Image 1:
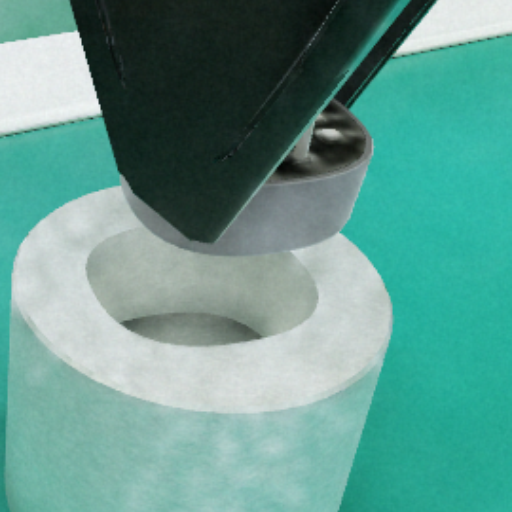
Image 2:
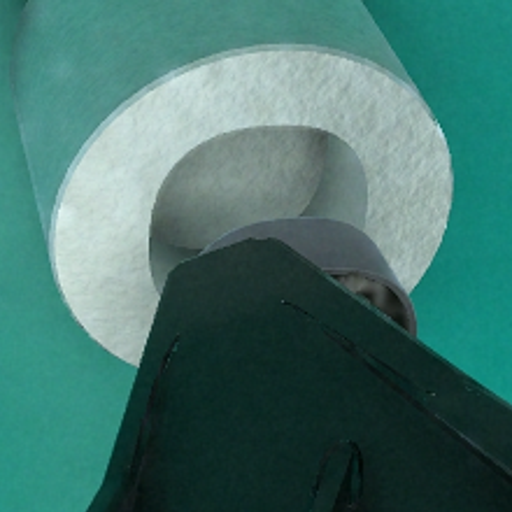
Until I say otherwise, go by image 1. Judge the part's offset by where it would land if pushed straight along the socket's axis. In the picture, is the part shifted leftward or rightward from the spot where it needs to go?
It's shifted rightward.

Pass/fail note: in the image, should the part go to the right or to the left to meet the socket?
To the left

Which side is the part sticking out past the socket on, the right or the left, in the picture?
right
